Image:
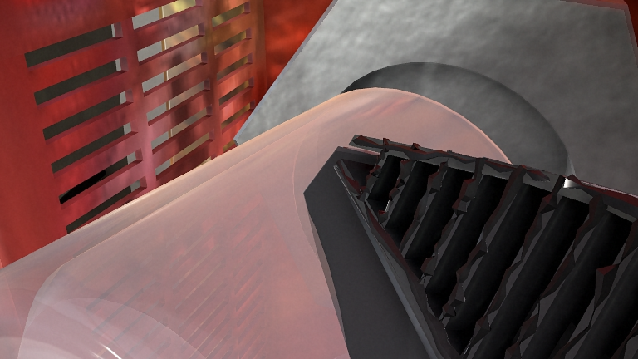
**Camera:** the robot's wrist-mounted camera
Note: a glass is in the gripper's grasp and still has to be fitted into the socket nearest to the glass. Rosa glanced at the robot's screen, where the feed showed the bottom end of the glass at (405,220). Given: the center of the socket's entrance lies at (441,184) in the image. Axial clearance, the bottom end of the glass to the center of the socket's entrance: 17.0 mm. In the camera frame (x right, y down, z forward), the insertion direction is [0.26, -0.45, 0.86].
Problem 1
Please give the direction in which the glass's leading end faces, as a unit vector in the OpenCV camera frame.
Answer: [0.47, -0.27, 0.84]

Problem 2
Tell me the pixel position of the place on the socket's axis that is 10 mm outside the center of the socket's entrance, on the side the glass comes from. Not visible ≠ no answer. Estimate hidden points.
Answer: (438,203)

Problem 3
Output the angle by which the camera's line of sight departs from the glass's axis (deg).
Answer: 29°

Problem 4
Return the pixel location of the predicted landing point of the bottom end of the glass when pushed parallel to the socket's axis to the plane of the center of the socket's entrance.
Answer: (414,186)

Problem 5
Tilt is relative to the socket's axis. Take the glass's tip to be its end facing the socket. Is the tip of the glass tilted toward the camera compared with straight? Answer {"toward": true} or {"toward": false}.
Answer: {"toward": false}

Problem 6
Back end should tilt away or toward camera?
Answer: away

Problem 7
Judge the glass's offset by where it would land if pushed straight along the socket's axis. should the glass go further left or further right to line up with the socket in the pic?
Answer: further right

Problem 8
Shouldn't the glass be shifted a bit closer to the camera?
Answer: Yes

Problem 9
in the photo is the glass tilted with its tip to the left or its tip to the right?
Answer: right

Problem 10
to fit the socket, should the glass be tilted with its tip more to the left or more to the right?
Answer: left
